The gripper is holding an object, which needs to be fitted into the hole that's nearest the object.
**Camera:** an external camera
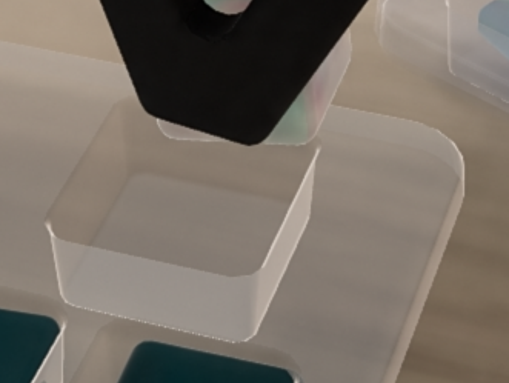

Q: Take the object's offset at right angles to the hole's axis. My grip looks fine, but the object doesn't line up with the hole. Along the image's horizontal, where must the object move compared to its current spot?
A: To the left of it.
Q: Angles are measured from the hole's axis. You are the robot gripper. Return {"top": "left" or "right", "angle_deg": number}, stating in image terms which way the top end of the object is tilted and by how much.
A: {"top": "left", "angle_deg": 6}
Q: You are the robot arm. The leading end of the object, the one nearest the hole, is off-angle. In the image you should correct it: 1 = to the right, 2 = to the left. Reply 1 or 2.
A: 2
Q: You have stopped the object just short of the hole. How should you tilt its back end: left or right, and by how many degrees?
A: Right, 6°
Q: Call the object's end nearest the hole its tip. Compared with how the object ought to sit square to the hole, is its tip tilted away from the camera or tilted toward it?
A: Toward it
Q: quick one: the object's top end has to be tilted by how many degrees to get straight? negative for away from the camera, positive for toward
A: +7°
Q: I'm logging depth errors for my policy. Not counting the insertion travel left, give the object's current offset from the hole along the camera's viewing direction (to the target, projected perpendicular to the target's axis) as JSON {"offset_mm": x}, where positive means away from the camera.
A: {"offset_mm": -3.8}
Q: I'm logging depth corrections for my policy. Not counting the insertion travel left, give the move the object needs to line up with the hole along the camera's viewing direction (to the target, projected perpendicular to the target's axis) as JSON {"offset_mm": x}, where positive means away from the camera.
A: {"offset_mm": 3.8}
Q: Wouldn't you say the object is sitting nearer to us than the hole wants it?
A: Yes
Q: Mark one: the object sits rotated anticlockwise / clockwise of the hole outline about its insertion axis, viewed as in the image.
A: anticlockwise
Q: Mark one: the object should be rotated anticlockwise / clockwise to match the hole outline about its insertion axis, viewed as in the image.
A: clockwise
